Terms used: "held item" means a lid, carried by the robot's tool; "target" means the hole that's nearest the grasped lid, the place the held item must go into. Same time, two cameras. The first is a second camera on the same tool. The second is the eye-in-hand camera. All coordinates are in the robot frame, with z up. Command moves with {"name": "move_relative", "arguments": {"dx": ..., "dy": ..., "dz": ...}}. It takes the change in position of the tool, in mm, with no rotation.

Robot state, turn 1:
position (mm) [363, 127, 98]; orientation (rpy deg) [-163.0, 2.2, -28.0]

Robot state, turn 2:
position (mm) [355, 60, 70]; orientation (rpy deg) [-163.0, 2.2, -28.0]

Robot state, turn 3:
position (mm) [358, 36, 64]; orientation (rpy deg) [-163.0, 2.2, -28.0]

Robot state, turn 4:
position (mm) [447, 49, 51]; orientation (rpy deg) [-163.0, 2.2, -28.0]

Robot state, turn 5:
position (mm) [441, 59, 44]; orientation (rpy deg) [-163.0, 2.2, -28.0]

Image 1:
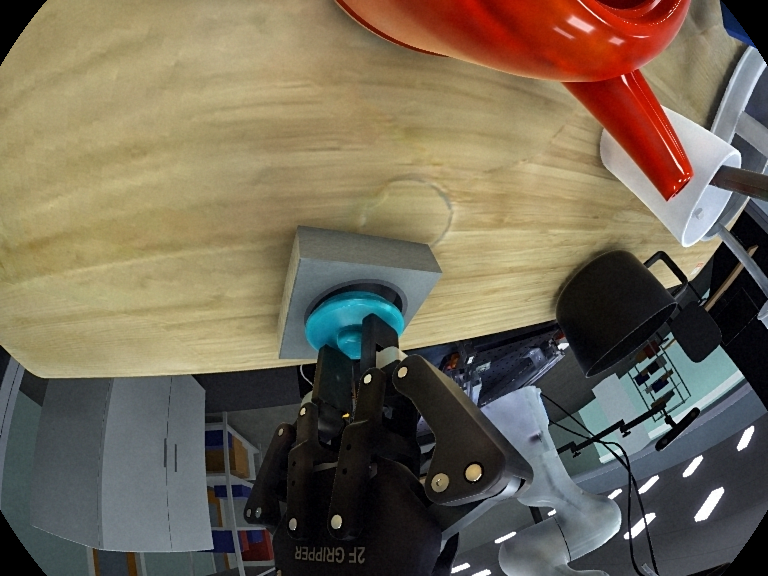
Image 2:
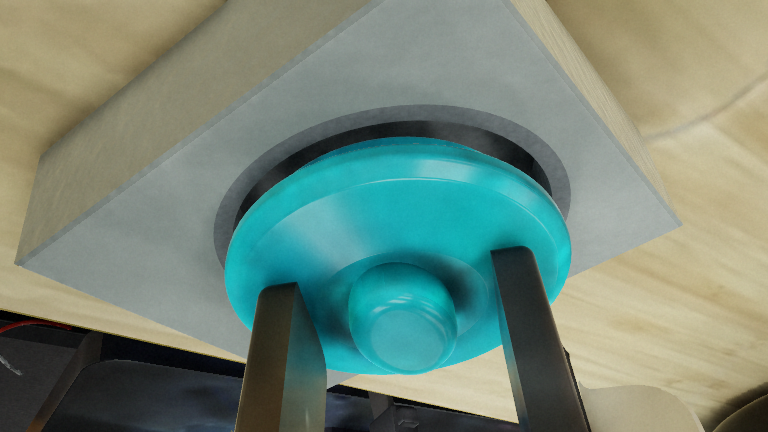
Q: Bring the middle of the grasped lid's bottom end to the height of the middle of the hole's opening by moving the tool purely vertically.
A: {"name": "move_relative", "arguments": {"dx": 0, "dy": 0, "dz": -3}}
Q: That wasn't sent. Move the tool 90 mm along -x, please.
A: {"name": "move_relative", "arguments": {"dx": -90, "dy": 0, "dz": 0}}
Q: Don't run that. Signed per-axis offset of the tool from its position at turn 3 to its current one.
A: [83, 23, -20]
